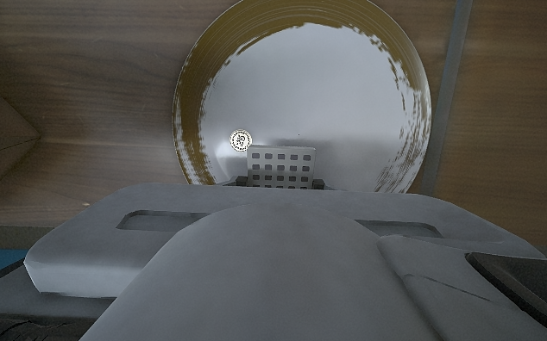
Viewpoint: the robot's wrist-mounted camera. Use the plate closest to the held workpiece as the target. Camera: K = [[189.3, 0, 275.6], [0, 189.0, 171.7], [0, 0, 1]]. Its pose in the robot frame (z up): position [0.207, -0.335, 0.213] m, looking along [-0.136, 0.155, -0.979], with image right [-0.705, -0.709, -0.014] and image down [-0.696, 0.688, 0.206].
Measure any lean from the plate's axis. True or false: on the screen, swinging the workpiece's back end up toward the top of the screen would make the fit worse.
False
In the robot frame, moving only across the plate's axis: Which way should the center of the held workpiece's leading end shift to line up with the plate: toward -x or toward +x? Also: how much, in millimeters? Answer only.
19.2 mm +x
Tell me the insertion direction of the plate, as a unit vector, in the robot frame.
[0.00, 0.00, -1.00]
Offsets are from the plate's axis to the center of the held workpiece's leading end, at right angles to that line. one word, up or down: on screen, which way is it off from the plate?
down
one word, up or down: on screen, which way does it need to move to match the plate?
up
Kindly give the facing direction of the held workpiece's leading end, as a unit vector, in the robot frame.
[0.15, -0.18, -0.97]
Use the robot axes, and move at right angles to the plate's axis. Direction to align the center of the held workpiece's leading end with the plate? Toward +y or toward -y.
-y
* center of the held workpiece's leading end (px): (279, 186)
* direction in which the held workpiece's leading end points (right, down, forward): [0.03, -0.43, 0.90]
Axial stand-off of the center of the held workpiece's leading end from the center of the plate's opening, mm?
Can't tell exactly from nearly end-on: about 20 to 41 mm. A side view would settle it.
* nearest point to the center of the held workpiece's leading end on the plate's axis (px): (303, 135)
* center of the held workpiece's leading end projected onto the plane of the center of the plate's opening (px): (279, 180)
